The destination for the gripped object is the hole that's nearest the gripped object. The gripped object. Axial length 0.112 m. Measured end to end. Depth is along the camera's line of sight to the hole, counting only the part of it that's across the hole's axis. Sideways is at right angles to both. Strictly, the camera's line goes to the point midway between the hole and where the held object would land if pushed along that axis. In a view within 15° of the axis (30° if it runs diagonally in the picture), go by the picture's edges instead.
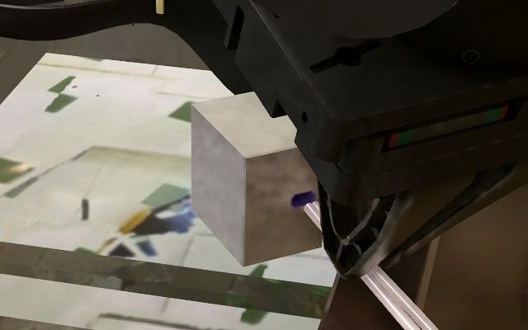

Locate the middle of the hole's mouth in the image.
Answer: (302, 199)
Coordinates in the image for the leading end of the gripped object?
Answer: (311, 206)
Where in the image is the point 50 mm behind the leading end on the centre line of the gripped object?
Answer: (407, 314)
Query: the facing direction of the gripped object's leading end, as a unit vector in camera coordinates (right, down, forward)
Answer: [-0.48, -0.54, 0.70]
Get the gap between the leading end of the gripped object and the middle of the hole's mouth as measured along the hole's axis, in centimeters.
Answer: 0.1 cm
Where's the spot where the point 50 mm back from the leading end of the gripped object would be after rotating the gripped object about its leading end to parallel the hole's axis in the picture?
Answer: (403, 296)
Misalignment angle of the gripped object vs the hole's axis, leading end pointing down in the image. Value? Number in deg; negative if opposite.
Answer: -3
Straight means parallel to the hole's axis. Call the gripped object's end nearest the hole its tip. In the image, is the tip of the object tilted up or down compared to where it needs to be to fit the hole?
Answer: up
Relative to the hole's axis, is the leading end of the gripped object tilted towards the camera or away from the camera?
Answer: towards
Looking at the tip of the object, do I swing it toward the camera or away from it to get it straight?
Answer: Away
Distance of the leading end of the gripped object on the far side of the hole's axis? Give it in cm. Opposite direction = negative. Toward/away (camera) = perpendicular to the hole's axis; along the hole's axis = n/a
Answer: +0.3
